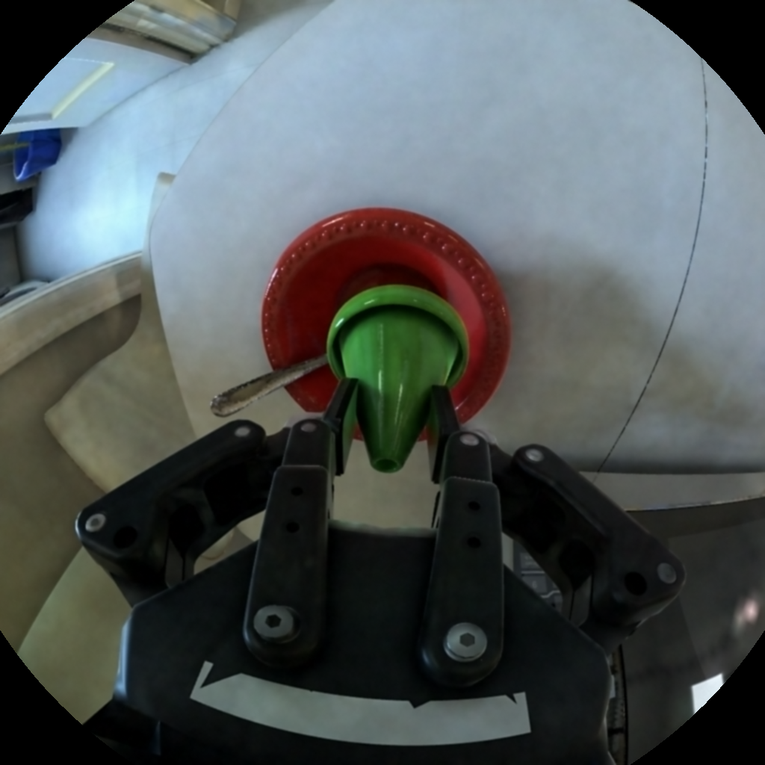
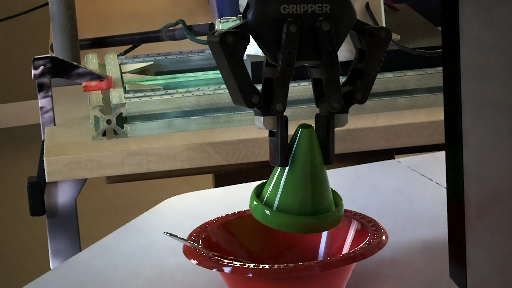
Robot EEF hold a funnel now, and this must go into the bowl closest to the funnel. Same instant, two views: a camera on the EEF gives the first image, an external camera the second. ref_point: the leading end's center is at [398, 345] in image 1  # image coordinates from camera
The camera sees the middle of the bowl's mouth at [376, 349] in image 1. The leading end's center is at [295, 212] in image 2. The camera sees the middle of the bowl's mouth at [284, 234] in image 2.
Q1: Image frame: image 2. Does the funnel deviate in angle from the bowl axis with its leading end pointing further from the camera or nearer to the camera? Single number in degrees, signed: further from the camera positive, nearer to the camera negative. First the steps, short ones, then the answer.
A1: If it were straight, the funnel would be seen about 72° from end-on
It's seen about 63° from end-on
Its back end leans 72 - 63 = 9° nearer to the camera, so its leading end points further from the camera
=> 9
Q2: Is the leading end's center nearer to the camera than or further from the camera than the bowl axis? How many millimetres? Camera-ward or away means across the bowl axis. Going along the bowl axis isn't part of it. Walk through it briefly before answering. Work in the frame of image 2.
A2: Image 2: leading end at [295, 212], bowl at [284, 234]
Image 1: leading end at [398, 345], bowl at [376, 349]
Let g be the gap along the axis, d the offset away from image 2's camera, and s the offset to the right in image 2
s ≈ 9.2 mm
In image 2 it looks 15.8 mm out along the axis: 0.95 g + 0.32 d = 15.8
In image 1 it looks -6.4 mm out along the axis: 0.47 g - 0.88 d + 0.02 s = -6.4
Solving: g = 12.0 mm, d = 13.9 mm
=> further, 13.9 mm
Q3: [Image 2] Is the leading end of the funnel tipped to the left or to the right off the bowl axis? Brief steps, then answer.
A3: Leading end at [295, 212]
50 mm back along its center line: [303, 151]
If it were straight, that would be at [292, 147]
The difference has a component of 11.3 px to the right
At about 1.37 px/mm, that's 11.3 / 1.37 = 8.2 mm
Its back end leans asin(8.2 / 50) = 9° that way, so its leading end points to the left
=> left
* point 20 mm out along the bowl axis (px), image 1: [368, 365]
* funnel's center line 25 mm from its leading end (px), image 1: [395, 379]
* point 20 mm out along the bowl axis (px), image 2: [283, 208]
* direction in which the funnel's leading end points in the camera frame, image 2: [-0.10, 0.90, 0.42]
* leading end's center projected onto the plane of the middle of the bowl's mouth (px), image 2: [296, 227]
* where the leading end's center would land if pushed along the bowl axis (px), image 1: [401, 336]
